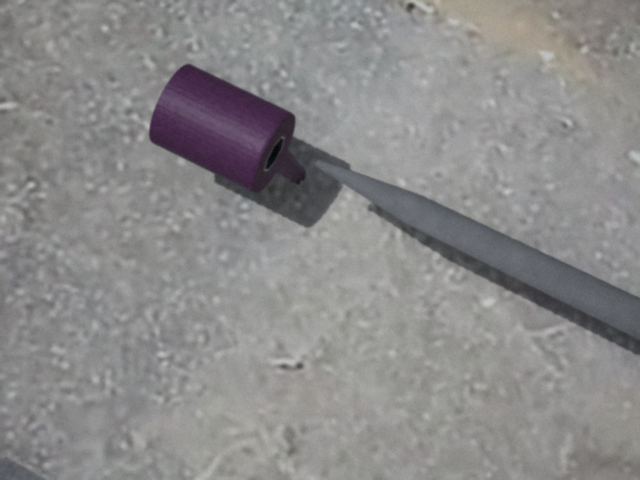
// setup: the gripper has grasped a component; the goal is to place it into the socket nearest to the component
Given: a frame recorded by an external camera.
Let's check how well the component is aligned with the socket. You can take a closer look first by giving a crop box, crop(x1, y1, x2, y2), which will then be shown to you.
crop(240, 80, 430, 270)
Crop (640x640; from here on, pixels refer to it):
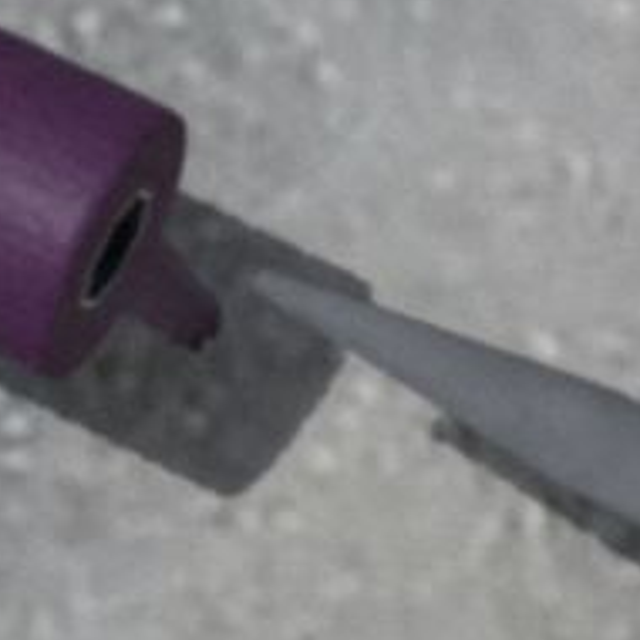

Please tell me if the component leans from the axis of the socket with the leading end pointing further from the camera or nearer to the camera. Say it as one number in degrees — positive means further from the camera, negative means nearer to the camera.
0

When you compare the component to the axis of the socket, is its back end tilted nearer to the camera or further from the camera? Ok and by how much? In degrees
0°

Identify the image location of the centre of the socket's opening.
x=116, y=248

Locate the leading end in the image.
x=260, y=278

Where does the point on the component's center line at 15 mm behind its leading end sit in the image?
x=452, y=372

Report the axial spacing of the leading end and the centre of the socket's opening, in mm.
10

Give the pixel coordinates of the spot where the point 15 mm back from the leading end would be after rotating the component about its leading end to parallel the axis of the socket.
x=453, y=371

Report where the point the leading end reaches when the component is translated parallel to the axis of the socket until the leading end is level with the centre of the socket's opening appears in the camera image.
x=129, y=215
